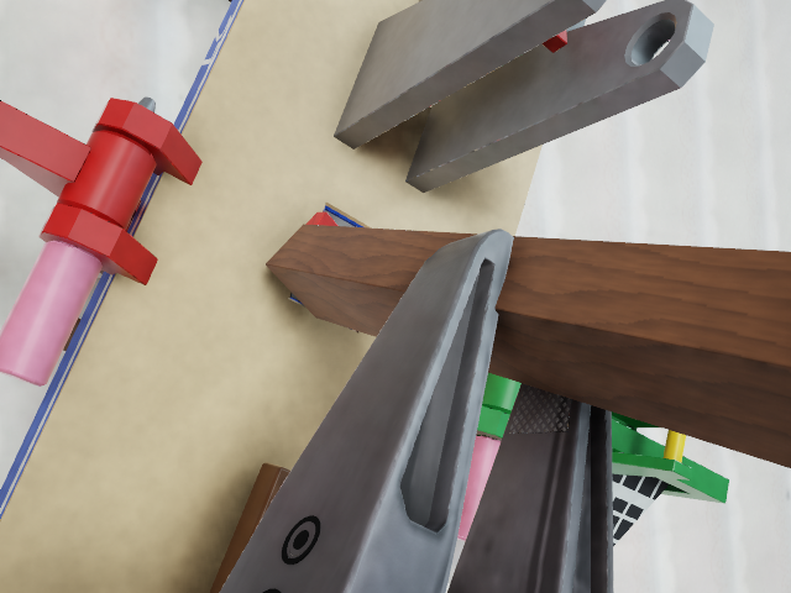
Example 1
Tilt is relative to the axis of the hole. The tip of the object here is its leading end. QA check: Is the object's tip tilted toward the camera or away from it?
The tip is tilted 5° away from the camera.
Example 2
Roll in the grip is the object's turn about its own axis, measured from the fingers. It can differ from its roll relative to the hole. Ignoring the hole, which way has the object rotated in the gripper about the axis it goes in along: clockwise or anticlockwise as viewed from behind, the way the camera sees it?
clockwise
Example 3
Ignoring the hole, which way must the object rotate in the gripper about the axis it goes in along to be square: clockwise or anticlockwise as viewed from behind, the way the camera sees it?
anticlockwise
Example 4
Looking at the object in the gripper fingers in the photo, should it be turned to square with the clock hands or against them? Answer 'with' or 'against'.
against
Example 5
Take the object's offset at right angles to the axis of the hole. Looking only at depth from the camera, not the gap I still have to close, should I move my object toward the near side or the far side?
Toward the far side.
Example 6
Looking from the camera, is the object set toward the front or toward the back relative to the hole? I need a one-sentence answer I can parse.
It is set toward the front.
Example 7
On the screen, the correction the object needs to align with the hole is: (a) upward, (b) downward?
(b) downward
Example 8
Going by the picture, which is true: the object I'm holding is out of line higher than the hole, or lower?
higher
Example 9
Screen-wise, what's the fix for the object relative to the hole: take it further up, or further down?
Take it further down on the screen.
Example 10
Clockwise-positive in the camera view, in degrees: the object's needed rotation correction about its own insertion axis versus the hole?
-19°
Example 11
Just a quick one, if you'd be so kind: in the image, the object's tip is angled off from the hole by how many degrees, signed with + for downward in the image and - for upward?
-10°
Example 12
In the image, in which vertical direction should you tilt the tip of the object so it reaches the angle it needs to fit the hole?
Down
